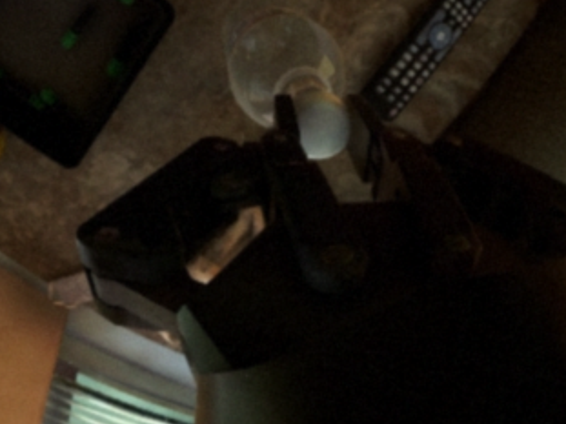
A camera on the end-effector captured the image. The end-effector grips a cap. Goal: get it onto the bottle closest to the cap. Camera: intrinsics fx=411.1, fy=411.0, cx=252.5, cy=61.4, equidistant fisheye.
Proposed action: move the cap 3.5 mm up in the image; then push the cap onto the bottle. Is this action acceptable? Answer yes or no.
No. Tilt the cap's rear end 6° right, pivoting on its leading end. Then make that move, and push it straight on.
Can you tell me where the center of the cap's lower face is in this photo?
(316, 121)
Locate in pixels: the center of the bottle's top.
(310, 105)
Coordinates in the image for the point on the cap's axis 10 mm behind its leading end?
(320, 130)
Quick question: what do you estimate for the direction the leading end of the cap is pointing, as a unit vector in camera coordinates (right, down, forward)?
[-0.01, -0.22, 0.98]
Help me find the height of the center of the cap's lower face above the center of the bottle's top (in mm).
9.4 mm
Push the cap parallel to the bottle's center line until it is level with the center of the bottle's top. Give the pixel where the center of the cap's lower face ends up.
(311, 113)
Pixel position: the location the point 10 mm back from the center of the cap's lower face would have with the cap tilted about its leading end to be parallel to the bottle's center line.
(323, 130)
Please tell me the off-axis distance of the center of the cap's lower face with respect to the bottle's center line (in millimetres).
3.5 mm
